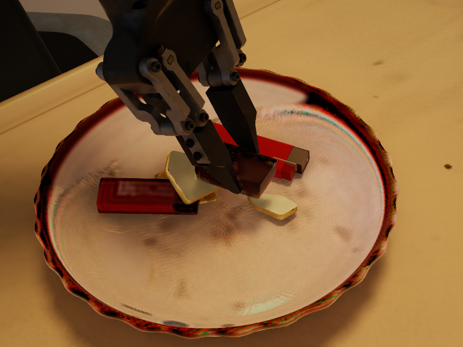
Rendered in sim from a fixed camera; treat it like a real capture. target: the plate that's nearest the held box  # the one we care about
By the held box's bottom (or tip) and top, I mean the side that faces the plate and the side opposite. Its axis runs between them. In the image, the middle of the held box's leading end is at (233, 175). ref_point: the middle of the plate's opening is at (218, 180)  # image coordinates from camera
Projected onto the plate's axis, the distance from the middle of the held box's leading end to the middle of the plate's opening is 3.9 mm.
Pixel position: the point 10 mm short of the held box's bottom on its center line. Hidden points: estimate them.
(234, 164)
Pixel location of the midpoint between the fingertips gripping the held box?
(247, 179)
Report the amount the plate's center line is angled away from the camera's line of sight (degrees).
45°
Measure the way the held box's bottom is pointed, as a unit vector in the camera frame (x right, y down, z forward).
[-0.06, 0.73, 0.68]
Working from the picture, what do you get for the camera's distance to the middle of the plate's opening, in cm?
48.1 cm
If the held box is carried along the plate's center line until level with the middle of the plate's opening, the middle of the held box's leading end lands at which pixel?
(233, 179)
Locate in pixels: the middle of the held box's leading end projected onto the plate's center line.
(217, 175)
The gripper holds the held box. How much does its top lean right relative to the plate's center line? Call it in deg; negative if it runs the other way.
4
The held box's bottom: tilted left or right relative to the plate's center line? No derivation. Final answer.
Left
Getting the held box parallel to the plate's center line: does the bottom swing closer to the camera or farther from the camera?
Closer
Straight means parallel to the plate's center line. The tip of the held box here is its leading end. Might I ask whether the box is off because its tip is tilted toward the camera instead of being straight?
No
